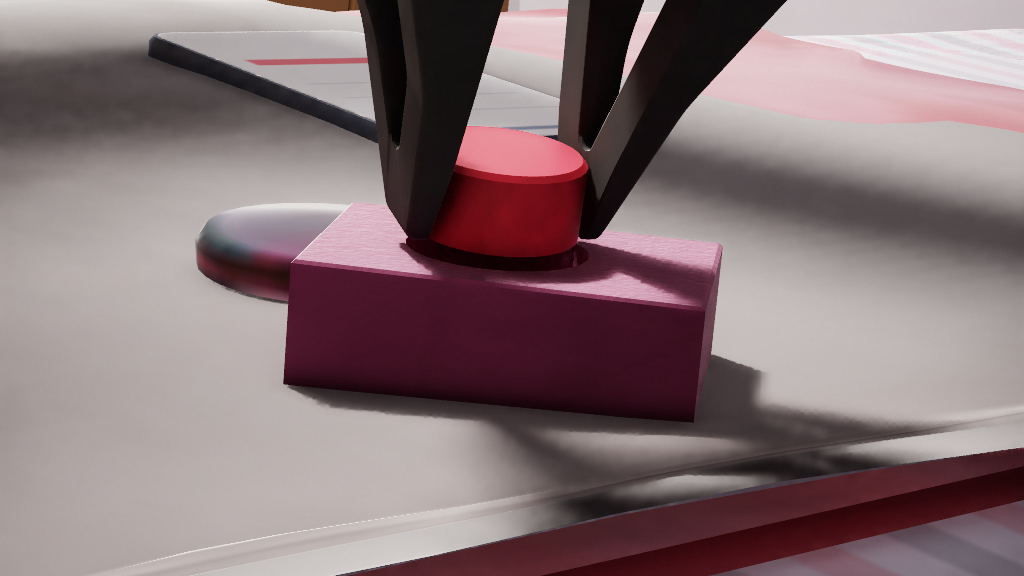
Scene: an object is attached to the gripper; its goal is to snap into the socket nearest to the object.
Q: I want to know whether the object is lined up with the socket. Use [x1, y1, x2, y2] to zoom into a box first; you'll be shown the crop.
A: [280, 50, 630, 400]
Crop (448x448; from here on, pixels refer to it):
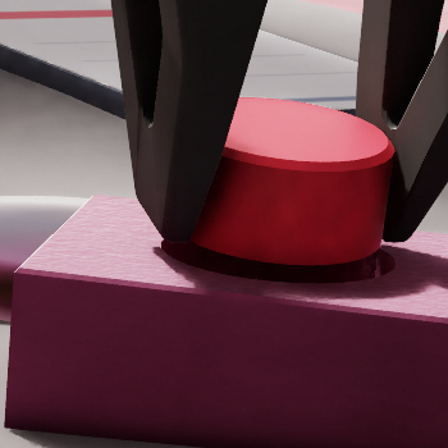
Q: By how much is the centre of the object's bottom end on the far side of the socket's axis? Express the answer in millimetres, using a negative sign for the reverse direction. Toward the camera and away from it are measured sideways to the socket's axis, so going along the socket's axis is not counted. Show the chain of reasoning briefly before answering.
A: Bottom at [272, 226], socket at [278, 253]
Gap along the axis ≈ 3.3 mm
Pushed straight in, it lands at [270, 250]
Its miss has a component of 2.3 px away from the camera
Scale that way ≈ 1.71 px/mm
Offset = 2.3 / 1.71 = 1.3 mm
Answer: 1.3
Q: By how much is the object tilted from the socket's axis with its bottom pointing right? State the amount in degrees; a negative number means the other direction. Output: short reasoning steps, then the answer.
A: Bottom at [272, 226]
10 mm back along its center line: [281, 156]
If it were straight, that would be at [278, 154]
The difference has a component of 3.4 px right
At about 7.42 px/mm, that's 3.4 / 7.42 = 0.5 mm
Its rear end leans asin(0.5 / 10) = 3° that way, so its bottom points left
Answer: -3
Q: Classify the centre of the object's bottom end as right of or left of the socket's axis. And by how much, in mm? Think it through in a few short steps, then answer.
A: Bottom at [272, 226], socket at [278, 253]
Gap along the axis ≈ 3.3 mm
Pushed straight in, it lands at [270, 250]
Its miss has a component of 8.7 px left
Scale that way ≈ 7.36 px/mm
Offset = 8.7 / 7.36 = 1.2 mm
Answer: Left, 1.2 mm
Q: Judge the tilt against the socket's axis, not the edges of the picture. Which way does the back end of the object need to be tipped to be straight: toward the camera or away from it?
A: The back end needs to be tipped away from the camera.
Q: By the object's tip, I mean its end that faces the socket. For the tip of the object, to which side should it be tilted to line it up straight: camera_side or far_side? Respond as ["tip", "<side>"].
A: ["tip", "camera_side"]
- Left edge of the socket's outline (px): [160, 243]
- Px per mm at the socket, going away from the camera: 1.7
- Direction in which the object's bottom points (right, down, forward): [-0.13, 0.93, 0.34]
